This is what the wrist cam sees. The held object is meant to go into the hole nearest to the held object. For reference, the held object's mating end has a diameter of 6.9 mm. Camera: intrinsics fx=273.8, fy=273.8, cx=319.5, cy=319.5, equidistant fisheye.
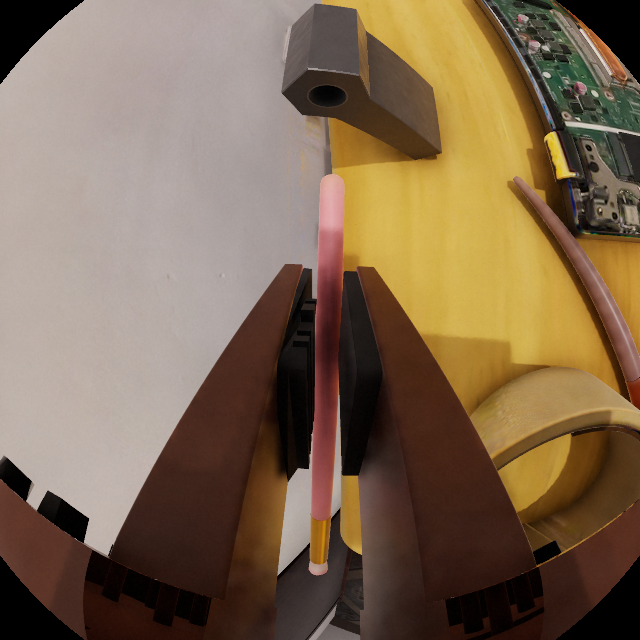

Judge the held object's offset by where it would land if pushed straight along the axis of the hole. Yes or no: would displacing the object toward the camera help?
Yes
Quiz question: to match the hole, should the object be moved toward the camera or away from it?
Toward it
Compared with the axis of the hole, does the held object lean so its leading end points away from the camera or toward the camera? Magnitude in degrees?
0.8° away
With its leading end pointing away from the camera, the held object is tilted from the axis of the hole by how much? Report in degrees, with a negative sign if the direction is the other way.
0.8
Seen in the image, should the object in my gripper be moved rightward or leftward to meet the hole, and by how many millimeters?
Leftward, 2 mm
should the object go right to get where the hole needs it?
no
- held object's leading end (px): (332, 176)
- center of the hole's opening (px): (327, 96)
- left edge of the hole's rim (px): (308, 96)
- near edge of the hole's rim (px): (327, 85)
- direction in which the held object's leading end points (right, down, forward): [0.03, -0.99, -0.11]
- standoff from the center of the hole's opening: 27 mm
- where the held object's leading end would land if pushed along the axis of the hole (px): (334, 103)
